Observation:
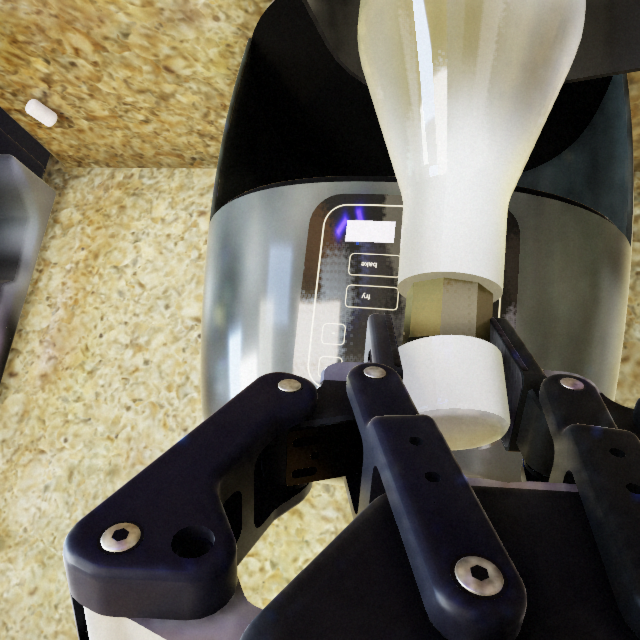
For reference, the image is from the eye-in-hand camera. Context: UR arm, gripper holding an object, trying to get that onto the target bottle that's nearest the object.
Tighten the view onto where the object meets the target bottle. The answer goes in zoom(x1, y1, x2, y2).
zoom(390, 270, 610, 490)
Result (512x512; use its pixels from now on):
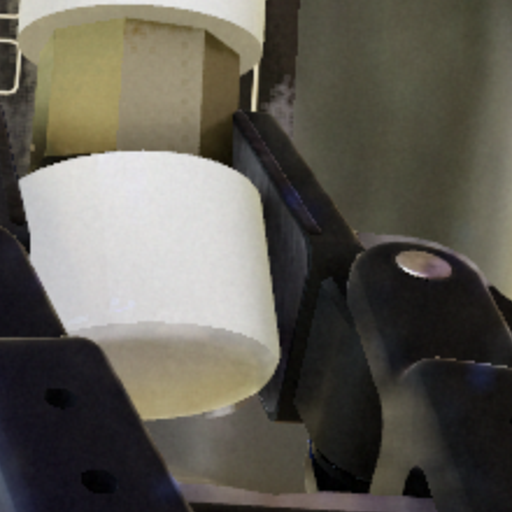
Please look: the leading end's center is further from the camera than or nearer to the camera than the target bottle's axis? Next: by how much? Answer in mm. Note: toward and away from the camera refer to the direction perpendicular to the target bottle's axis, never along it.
Nearer, 9.4 mm
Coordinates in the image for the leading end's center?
[123, 216]
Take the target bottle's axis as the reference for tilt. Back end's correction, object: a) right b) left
b
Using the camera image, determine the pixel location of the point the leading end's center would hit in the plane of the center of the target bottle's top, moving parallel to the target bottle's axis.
[127, 158]
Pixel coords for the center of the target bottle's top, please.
[129, 179]
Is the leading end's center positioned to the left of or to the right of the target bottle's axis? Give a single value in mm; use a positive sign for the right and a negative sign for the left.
-0.4
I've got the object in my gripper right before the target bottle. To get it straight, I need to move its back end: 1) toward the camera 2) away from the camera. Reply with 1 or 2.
2
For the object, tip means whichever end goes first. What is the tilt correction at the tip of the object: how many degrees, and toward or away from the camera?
13° toward the camera
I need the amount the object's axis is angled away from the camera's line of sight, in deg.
63 degrees
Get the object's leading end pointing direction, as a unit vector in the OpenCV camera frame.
[0.04, -0.85, 0.52]
